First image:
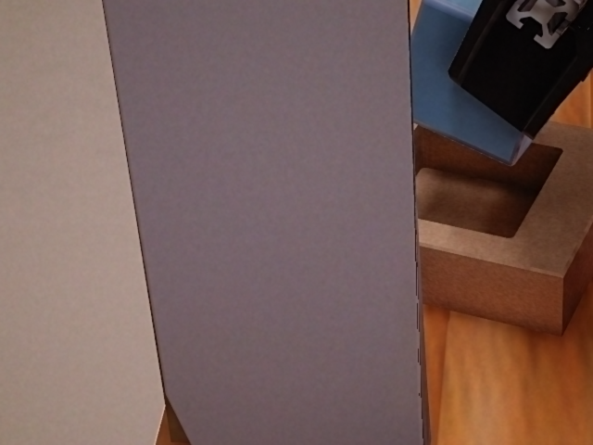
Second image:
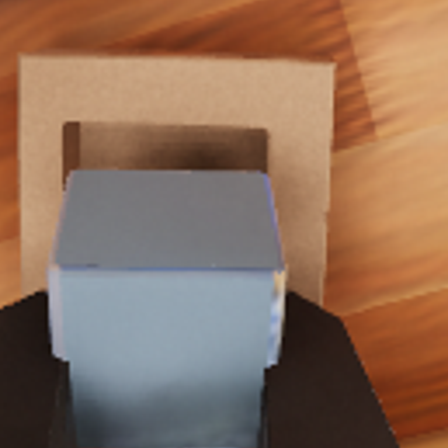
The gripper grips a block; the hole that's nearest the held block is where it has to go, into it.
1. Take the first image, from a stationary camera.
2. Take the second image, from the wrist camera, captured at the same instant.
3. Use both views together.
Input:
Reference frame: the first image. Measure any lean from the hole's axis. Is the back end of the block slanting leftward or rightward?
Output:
It slants rightward.
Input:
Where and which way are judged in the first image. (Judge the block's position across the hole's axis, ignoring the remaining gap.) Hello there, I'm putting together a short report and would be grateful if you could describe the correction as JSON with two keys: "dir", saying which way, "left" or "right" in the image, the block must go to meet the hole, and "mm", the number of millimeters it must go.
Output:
{"dir": "left", "mm": 2.0}
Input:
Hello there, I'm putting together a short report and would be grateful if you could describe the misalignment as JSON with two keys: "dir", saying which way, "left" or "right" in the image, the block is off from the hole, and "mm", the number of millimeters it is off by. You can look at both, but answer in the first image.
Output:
{"dir": "right", "mm": 2.0}
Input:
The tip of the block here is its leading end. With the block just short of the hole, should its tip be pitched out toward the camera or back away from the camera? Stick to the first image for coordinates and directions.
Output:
Back away from the camera
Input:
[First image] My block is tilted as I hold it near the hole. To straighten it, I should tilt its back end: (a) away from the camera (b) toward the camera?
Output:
b
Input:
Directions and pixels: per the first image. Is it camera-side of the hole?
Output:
No.
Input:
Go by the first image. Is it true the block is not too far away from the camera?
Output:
No
